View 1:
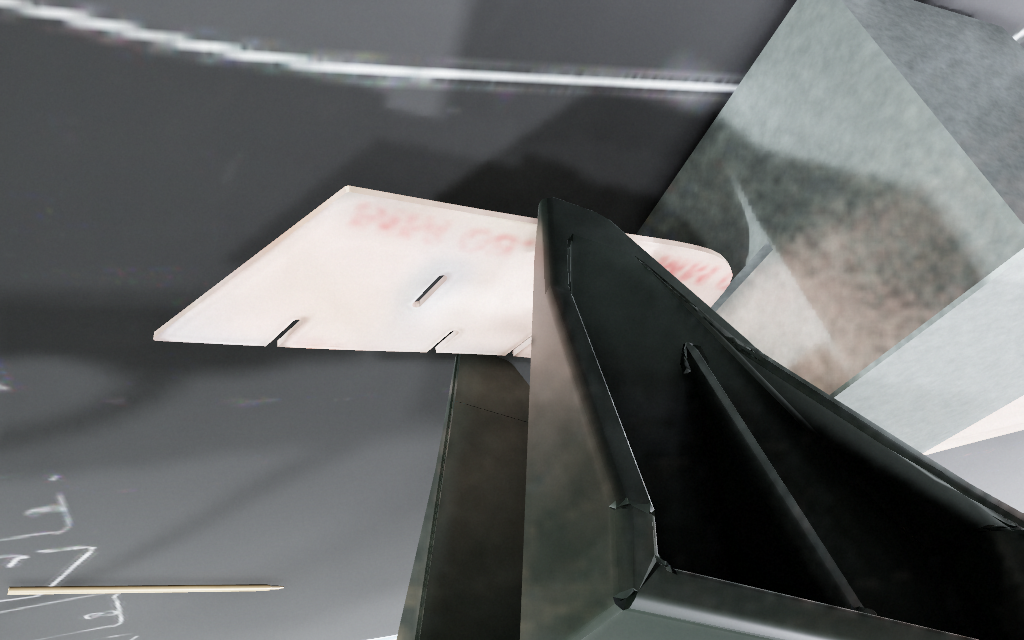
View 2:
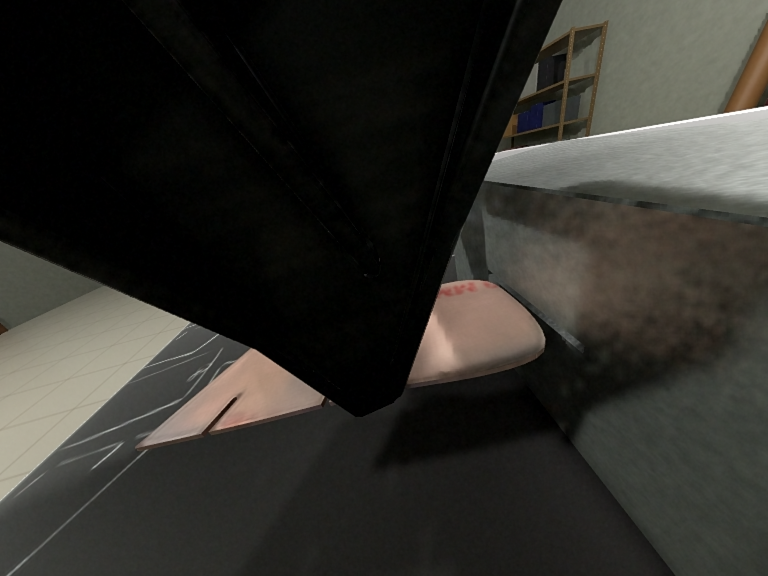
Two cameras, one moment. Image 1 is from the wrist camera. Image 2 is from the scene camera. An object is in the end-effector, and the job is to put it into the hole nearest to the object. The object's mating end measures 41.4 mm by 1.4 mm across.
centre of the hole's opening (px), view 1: [712, 308]
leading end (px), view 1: [702, 312]
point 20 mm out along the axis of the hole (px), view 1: [635, 304]
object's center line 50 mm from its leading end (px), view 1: [491, 301]
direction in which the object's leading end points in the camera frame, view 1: [0.92, 0.04, 0.39]
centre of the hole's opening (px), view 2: [523, 300]
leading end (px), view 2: [516, 302]
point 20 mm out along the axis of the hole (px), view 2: [459, 318]
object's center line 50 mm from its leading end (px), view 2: [355, 347]
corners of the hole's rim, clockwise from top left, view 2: [487, 269], [584, 345], [583, 353], [488, 274]
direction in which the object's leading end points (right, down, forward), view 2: [0.96, -0.28, -0.03]
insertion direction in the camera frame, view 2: [0.96, -0.28, -0.03]
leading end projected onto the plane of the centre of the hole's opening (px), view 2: [524, 299]
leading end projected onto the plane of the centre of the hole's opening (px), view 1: [712, 312]

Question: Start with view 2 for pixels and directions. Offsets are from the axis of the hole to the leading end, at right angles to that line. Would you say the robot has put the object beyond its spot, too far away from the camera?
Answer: No

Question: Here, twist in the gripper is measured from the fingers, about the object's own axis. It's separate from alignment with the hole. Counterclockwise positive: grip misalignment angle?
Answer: -4°

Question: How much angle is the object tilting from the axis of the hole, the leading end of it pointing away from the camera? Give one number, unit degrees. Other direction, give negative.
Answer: 0

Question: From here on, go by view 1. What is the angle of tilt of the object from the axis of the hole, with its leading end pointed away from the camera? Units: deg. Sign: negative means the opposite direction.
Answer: 0
